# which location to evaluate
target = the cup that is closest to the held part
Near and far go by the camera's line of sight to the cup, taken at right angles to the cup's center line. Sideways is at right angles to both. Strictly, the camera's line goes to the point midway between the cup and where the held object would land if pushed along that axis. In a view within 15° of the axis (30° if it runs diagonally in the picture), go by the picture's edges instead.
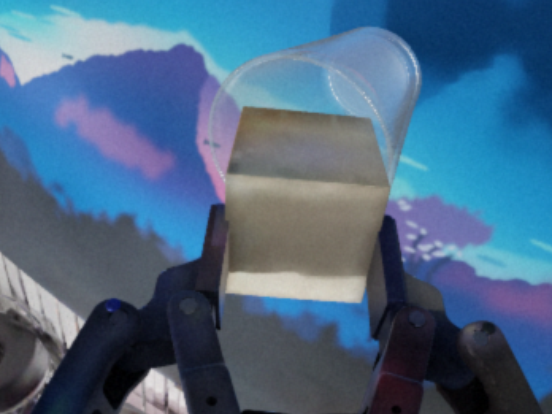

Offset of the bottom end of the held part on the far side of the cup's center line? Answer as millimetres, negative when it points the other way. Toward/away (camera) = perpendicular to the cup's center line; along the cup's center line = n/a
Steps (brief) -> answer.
Leading end at [300, 167], cup at [293, 153]
Gap along the axis ≈ 13.0 mm
Pushed straight in, it lands at [312, 154]
Its miss has a component of 12.9 px nearer to the camera
Scale that way ≈ 1.88 px/mm
Offset = 12.9 / 1.88 = 6.9 mm
Answer: -6.9
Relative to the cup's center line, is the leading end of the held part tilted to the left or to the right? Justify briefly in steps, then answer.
Leading end at [300, 167]
50 mm back along its center line: [300, 245]
If it were straight, that would be at [241, 231]
The difference has a component of 51.5 px to the right
At about 3.03 px/mm, that's 51.5 / 3.03 = 17.0 mm
Its rear end leans asin(17.0 / 50) = 20° that way, so its leading end points to the left
Answer: left
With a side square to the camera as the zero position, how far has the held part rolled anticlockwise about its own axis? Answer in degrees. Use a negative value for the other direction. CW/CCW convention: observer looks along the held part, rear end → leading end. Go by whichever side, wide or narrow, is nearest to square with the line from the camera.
-6
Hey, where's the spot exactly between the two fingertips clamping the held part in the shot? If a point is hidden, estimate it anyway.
[301, 222]
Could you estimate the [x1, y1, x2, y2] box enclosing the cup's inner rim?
[211, 59, 388, 236]
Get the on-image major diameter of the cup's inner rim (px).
193 px
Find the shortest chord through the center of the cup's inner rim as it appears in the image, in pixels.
159 px
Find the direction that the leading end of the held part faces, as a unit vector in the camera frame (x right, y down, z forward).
[0.01, -0.53, 0.85]
